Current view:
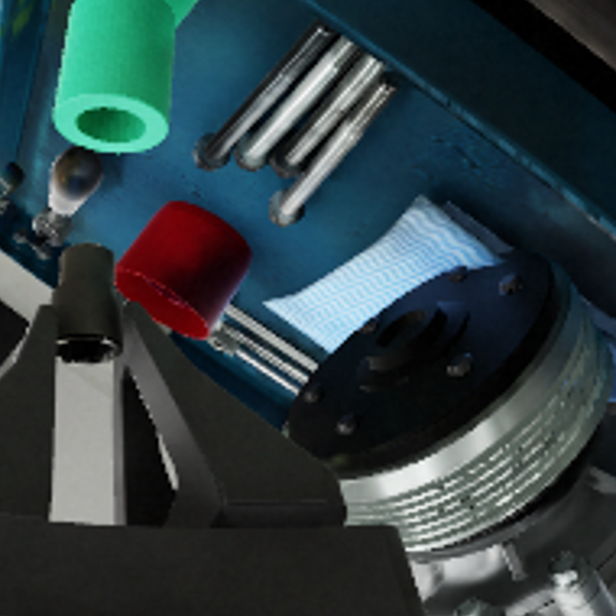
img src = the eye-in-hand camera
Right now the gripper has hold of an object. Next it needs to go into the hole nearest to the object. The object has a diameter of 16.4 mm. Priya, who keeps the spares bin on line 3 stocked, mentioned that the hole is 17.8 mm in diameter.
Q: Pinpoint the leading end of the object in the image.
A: [88, 255]

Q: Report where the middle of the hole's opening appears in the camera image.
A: [110, 125]

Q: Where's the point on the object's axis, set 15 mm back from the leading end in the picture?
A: [86, 311]

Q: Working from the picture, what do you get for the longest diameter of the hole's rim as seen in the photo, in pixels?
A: 72 px

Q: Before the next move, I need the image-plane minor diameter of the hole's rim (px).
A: 35 px

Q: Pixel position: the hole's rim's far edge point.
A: [108, 142]

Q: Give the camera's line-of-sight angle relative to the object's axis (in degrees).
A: 58°

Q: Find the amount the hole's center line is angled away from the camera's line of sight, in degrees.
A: 60°

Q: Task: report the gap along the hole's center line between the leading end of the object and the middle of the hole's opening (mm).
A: 34.0 mm

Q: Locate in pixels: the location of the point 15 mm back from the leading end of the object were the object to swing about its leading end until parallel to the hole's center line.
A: [80, 316]

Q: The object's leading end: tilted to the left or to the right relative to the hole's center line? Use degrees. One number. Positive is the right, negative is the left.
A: -5

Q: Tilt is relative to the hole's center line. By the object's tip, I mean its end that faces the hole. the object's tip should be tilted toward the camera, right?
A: yes

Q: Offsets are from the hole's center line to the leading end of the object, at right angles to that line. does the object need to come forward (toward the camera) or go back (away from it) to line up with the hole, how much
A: forward, 2.6 mm

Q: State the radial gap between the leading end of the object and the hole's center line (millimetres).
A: 3.0 mm
